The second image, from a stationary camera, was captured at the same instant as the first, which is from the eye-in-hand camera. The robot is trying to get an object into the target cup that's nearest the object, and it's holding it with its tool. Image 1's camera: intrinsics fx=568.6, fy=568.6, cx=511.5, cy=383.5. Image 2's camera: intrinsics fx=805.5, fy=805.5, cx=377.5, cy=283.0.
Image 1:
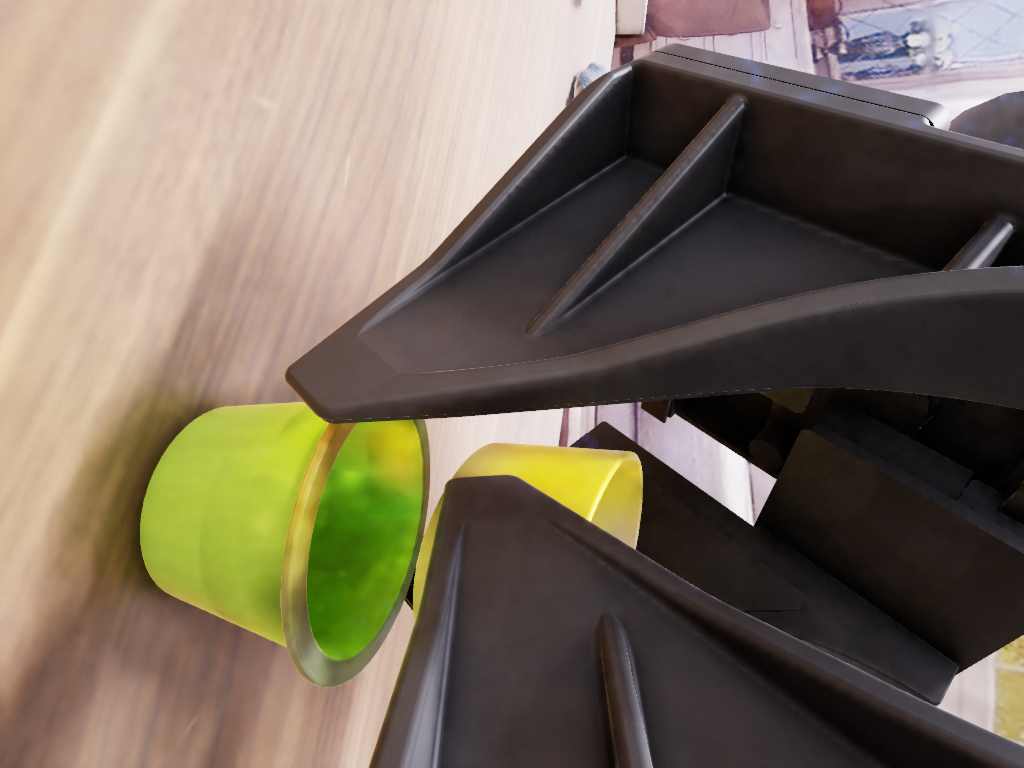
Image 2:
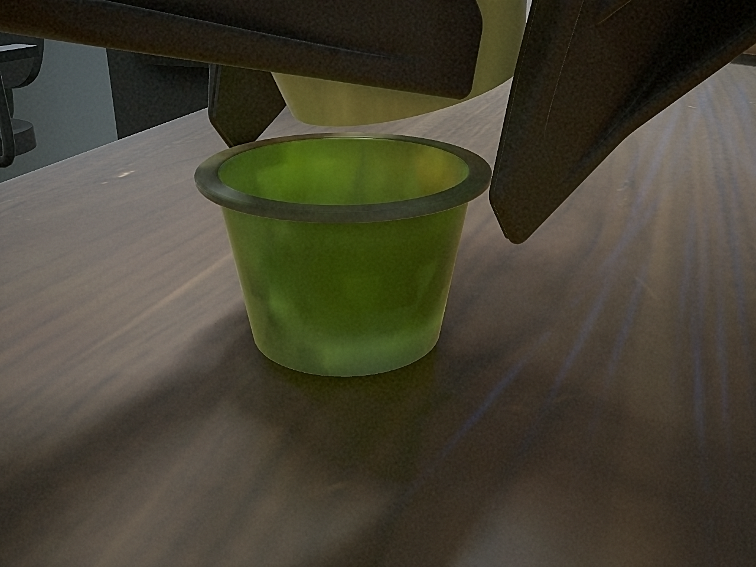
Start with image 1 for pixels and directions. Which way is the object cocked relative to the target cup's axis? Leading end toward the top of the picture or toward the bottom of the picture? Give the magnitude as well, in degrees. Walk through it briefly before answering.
Leading end at (473, 542)
10 mm back along its center line: (517, 557)
If it were straight, that would be at (521, 550)
The difference has a component of 7.9 px toward the bottom of the picture
At about 5.18 px/mm, that's 7.9 / 5.18 = 1.5 mm
Its back end leans asin(1.5 / 10) = 9° that way, so its leading end points toward the top of the picture
Answer: 9° up
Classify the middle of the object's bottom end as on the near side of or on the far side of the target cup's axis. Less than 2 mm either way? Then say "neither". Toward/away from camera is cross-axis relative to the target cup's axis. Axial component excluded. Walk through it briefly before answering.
Image 1: leading end at (473, 542), target cup at (378, 525)
Image 2: leading end at (405, 82), target cup at (344, 165)
Let g be the gap along the axis, d the offset away from image 1's camera, and s the offset downward in image 1
s ≈ 0.2 mm
In image 1 it looks 19.8 mm out along the axis: 0.92 g + 0.39 d = 19.8
In image 2 it looks 11.3 mm across the axis (right is positive): 0.93 d - 0.36 s = 11.3
Solving: g = 16.3 mm, d = 12.2 mm
Answer: Far side
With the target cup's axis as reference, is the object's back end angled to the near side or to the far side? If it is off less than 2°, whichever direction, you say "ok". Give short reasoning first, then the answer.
If it were straight, the object would be seen about 76° from end-on
It's seen about 66° from end-on
Its back end leans 76 - 66 = 10° to the near side, so its leading end points to the far side
Answer: Near side
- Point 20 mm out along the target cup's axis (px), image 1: (477, 542)
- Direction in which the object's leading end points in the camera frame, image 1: [-0.89, -0.19, 0.42]
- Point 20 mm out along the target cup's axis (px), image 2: (342, 58)
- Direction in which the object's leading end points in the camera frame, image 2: [0.22, 0.86, 0.47]
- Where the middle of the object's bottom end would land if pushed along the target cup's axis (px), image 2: (404, 171)
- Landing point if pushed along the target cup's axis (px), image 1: (400, 530)
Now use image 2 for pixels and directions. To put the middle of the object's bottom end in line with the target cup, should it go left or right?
Left
